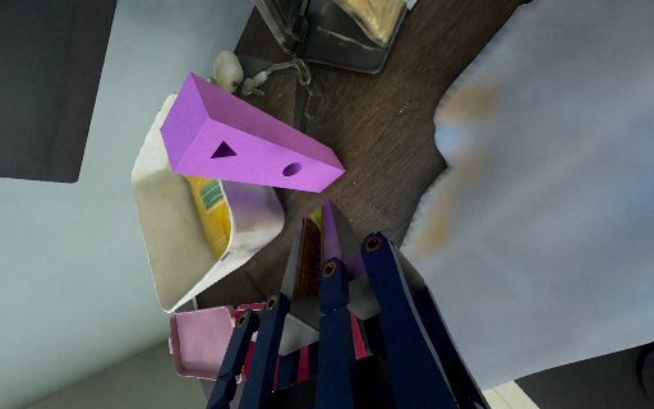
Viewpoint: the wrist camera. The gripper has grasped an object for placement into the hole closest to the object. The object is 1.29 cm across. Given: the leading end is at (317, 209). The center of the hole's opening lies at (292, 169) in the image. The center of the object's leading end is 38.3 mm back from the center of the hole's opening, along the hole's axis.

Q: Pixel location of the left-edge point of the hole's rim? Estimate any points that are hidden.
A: (282, 174)
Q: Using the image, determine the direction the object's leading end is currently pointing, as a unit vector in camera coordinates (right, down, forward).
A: [-0.55, -0.82, 0.12]
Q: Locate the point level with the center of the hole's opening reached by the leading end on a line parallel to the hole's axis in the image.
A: (294, 166)
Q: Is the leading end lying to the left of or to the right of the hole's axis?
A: right
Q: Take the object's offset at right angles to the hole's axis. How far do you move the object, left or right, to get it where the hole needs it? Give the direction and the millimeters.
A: 2.3 mm left
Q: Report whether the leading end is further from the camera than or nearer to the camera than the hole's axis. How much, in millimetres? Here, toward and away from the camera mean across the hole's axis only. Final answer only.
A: 2.9 mm nearer
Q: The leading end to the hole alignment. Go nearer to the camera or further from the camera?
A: further
